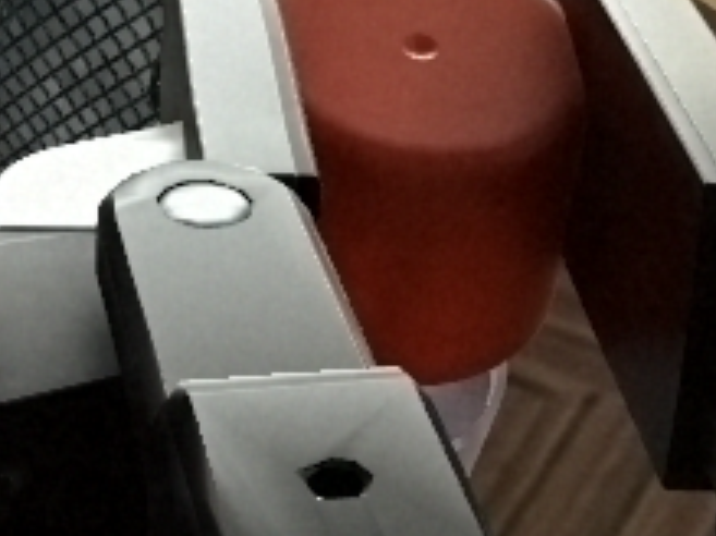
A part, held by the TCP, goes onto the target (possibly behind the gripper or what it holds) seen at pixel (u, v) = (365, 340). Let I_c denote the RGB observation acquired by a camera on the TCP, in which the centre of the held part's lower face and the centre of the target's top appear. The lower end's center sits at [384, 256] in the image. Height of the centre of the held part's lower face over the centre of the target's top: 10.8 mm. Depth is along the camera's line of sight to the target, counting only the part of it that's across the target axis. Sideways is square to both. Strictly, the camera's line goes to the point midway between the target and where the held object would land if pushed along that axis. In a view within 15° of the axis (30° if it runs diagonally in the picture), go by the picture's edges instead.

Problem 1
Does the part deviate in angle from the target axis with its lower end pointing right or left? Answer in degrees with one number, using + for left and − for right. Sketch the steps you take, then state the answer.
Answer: Lower end at [384, 256]
20 mm back along its center line: [417, 61]
If it were straight, that would be at [445, 83]
The difference has a component of 33.3 px left
At about 14.18 px/mm, that's 33.3 / 14.18 = 2.3 mm
Its top leans asin(2.3 / 20) = 7° that way, so its lower end points right
Final answer: -7
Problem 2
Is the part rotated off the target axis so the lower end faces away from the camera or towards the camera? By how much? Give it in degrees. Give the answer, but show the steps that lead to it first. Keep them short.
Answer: If it were straight, the part would be seen about 40° from end-on
It's seen about 44° from end-on
Its top leans 44 - 40 = 4° away from the camera, so its lower end points towards the camera
Final answer: 4 degrees towards
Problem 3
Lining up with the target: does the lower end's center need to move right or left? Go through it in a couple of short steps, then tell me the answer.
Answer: Lower end at [384, 256], target at [365, 340]
Gap along the axis ≈ 10.8 mm
Pushed straight on, it lands at [354, 339]
Its miss has a component of 10.1 px left
Scale that way ≈ 12.67 px/mm
Offset = 10.1 / 12.67 = 0.8 mm
Final answer: right
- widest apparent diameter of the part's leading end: 344 px
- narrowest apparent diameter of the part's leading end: 246 px
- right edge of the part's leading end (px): [552, 304]
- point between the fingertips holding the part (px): [402, 65]
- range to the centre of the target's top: 19.0 cm
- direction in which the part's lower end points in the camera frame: [-0.05, 0.80, 0.60]
